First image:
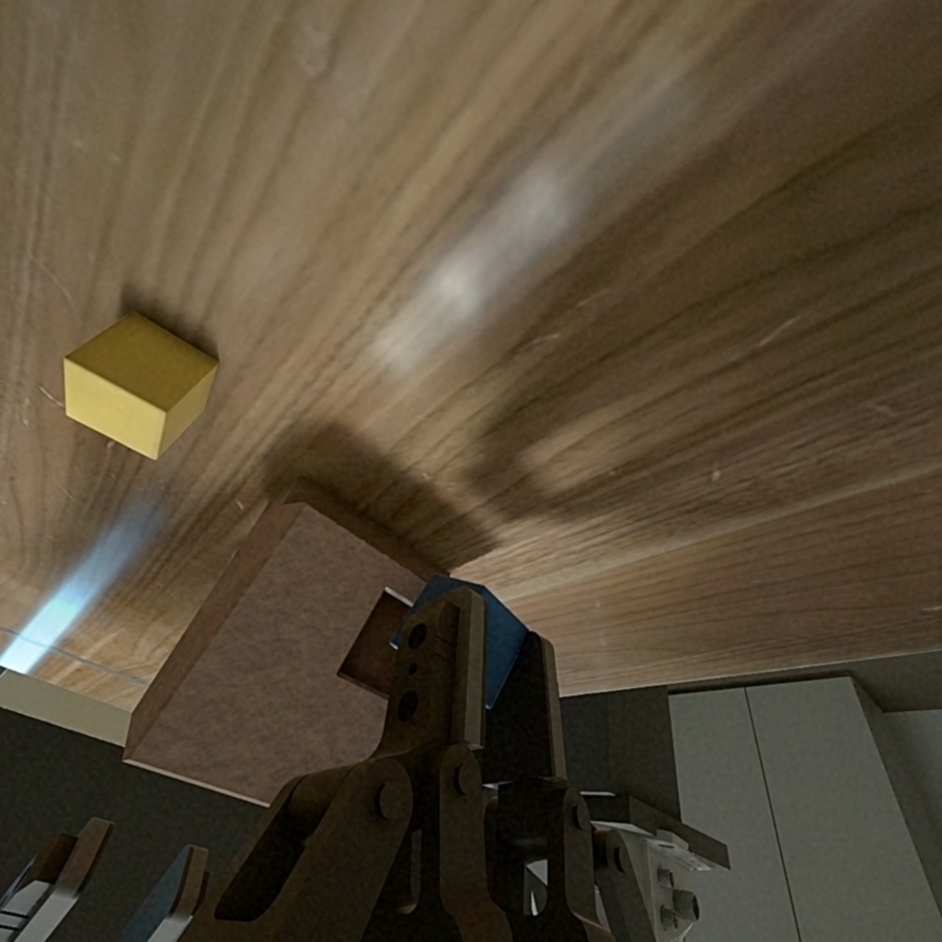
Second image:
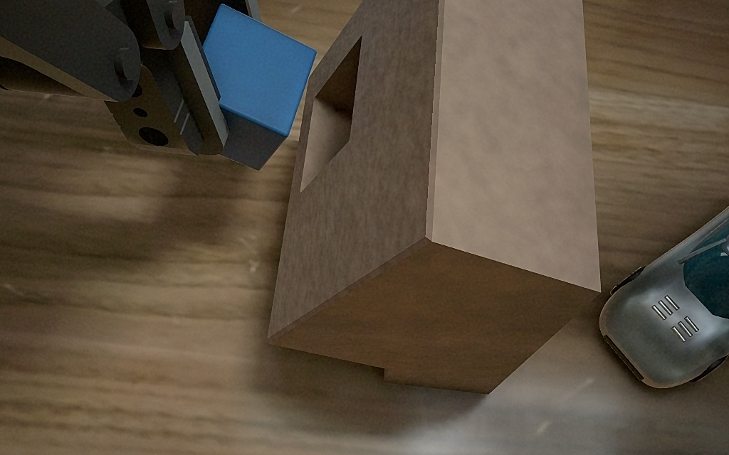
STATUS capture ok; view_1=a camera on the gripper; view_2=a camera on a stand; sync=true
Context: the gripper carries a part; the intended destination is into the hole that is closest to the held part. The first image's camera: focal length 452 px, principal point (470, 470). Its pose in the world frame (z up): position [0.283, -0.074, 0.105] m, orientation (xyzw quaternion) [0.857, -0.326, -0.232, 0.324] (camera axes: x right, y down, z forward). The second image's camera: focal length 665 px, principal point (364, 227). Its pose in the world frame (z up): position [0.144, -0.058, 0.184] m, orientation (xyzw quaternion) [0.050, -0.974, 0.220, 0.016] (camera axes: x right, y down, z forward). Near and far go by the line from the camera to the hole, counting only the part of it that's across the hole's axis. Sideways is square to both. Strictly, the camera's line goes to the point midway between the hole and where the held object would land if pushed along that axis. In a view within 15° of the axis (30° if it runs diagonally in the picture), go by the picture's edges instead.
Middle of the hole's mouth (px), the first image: (397, 648)
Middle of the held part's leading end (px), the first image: (436, 626)
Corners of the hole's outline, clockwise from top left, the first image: (385, 586), (451, 626), (409, 711), (335, 675)
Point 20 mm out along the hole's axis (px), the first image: (426, 665)
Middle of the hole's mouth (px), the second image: (329, 116)
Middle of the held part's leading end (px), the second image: (287, 113)
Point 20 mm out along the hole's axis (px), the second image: (250, 88)
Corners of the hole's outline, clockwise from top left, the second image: (362, 34), (349, 140), (299, 193), (314, 98)
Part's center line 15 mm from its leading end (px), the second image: (232, 88)
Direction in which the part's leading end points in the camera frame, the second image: [0.88, 0.37, 0.30]
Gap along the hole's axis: 7 mm
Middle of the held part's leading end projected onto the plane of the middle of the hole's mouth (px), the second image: (314, 122)
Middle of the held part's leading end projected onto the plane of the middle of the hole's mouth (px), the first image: (425, 622)
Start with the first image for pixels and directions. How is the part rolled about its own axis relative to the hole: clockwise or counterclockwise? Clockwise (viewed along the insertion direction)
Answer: Clockwise
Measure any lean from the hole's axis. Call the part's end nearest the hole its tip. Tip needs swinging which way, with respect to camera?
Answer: Away from the camera.
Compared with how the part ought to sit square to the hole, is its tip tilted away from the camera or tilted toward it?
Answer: Toward it
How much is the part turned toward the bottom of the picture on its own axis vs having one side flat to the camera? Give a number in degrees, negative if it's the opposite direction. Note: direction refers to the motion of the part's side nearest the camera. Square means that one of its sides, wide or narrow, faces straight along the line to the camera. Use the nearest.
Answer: -13.6
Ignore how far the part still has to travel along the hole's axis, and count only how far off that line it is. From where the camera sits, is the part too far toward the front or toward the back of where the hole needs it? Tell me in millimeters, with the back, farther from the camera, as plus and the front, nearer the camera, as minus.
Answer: +6 mm
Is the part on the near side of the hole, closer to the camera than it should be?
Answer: No
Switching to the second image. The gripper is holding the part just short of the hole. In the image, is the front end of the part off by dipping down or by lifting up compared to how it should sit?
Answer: down
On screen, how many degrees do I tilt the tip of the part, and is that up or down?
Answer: 5.2°, up
